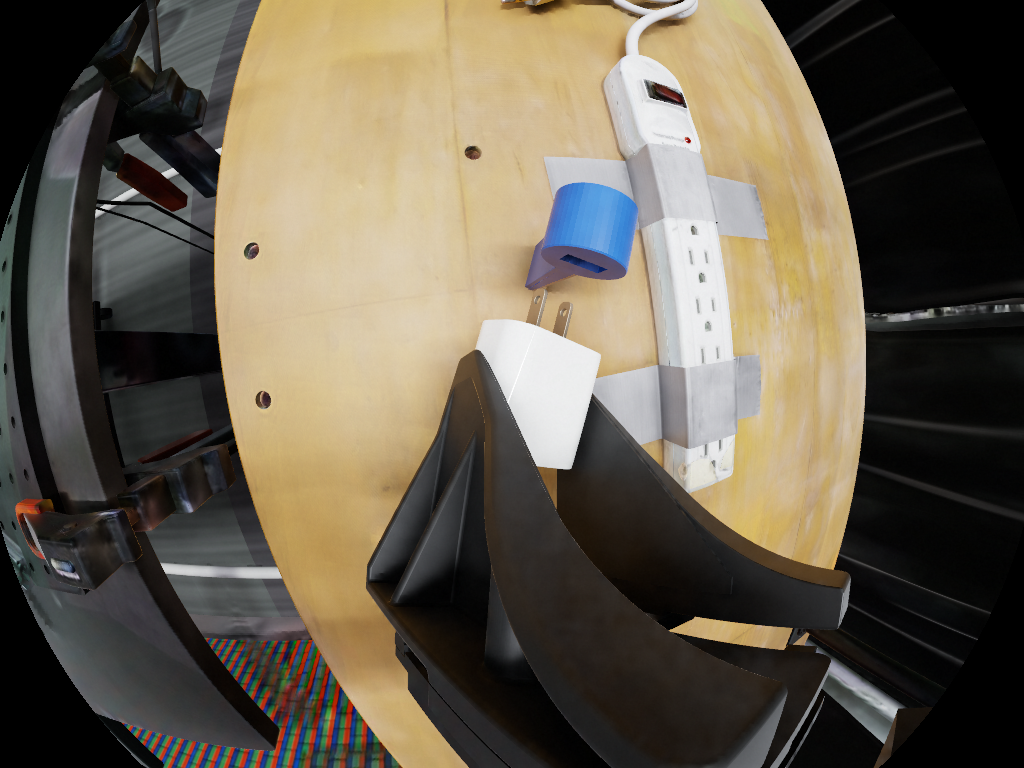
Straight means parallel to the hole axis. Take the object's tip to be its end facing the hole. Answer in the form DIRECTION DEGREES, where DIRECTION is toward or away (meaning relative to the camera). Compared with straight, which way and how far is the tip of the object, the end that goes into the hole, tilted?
away 4
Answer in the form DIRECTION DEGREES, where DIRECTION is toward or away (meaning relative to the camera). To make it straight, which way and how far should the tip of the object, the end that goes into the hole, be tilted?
toward 4
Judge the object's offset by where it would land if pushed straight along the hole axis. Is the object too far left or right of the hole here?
left
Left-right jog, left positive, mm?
-7.2 mm
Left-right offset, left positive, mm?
7.2 mm
